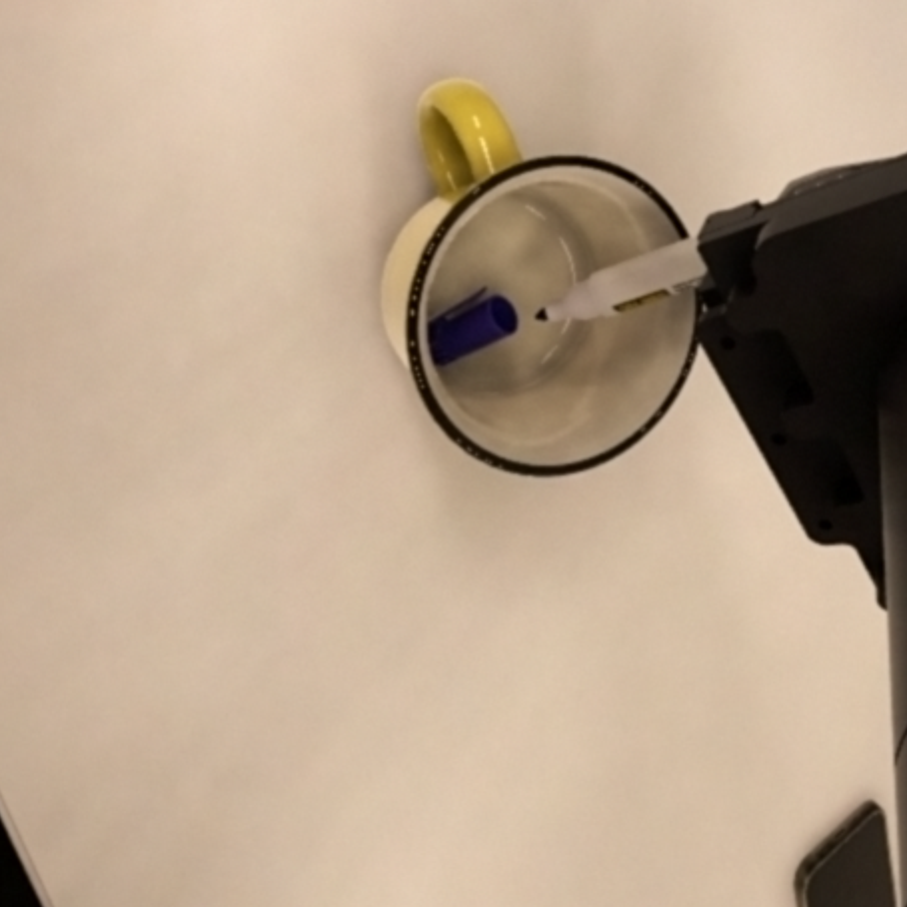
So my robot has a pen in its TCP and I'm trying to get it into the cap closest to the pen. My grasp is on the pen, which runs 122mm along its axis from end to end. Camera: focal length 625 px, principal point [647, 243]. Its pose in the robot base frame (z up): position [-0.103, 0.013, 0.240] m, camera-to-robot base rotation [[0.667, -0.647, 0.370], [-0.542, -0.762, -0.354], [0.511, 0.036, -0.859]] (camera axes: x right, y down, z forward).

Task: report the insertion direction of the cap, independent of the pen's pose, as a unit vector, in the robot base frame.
[-0.69, 0.00, -0.72]

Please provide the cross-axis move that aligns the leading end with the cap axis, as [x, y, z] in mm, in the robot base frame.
[1.8, 5.5, -1.7]

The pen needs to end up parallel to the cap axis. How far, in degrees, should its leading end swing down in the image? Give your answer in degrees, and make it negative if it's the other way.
6

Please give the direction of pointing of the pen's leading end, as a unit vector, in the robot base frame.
[-0.61, 0.06, -0.79]

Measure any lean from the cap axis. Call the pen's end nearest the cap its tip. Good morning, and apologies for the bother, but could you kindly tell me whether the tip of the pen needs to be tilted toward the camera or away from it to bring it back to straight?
Toward

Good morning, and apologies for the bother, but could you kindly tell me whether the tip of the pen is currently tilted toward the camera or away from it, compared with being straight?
Away

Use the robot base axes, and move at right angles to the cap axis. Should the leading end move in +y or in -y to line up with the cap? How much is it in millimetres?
5.5 mm +y
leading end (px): [535, 317]
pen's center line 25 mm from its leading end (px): [593, 297]
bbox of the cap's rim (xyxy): [490, 297, 516, 331]
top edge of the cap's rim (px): [495, 297]
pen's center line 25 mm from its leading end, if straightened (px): [592, 289]
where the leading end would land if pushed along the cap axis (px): [511, 329]
